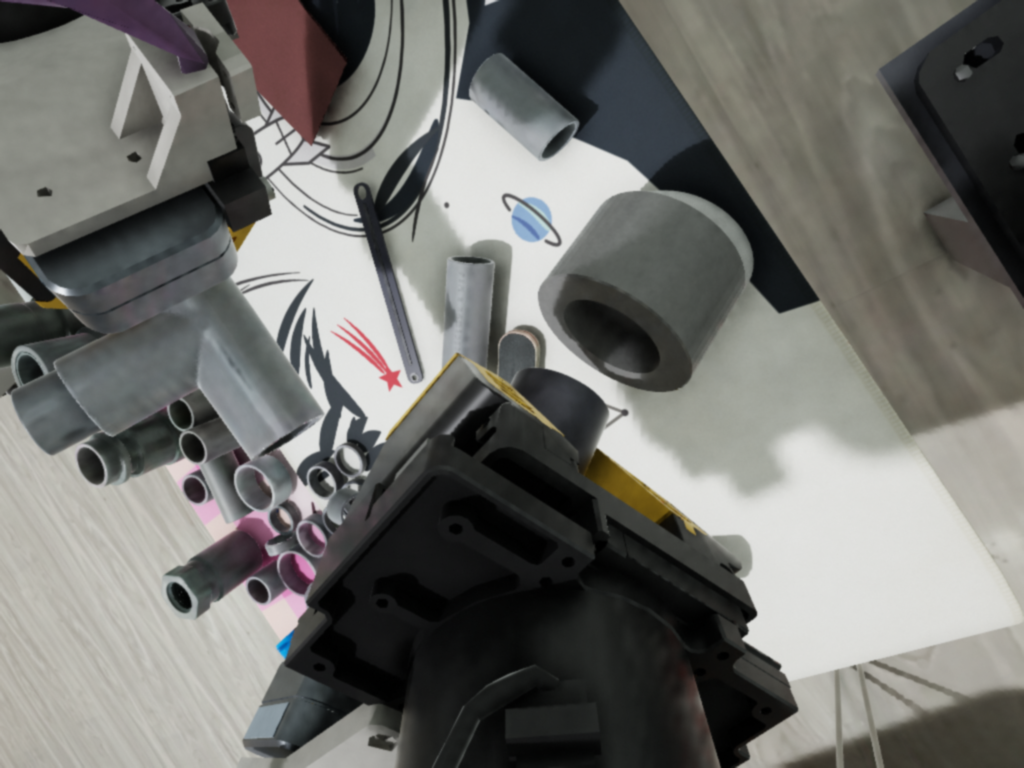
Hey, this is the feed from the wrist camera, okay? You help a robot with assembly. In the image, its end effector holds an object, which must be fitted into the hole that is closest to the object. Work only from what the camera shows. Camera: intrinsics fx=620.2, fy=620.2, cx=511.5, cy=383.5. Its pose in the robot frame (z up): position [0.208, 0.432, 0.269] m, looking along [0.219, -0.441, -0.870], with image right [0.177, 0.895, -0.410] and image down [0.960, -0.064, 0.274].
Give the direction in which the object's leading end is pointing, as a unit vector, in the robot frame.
[-0.62, 0.25, -0.74]

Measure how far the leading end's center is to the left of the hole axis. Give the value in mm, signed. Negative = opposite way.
2.4

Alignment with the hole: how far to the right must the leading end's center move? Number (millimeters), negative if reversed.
2.4

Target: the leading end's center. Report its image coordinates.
(561, 397)

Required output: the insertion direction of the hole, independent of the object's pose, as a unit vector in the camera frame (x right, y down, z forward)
[0.56, -0.77, 0.31]

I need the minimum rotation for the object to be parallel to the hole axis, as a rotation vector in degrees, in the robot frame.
[7, -1, -6]

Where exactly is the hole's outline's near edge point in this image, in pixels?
(625, 315)

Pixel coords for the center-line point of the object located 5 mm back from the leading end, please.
(555, 409)

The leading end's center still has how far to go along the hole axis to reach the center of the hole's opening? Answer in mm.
28.4 mm

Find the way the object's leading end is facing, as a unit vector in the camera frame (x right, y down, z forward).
[0.42, -0.81, 0.40]

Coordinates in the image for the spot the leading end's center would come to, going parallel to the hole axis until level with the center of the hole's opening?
(604, 334)

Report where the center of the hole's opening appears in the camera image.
(610, 337)

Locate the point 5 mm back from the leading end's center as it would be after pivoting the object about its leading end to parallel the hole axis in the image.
(553, 409)

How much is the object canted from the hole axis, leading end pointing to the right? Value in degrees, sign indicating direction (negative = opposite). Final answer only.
-8

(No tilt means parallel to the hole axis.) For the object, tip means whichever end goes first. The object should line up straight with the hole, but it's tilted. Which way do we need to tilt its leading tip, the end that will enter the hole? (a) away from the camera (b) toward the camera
b
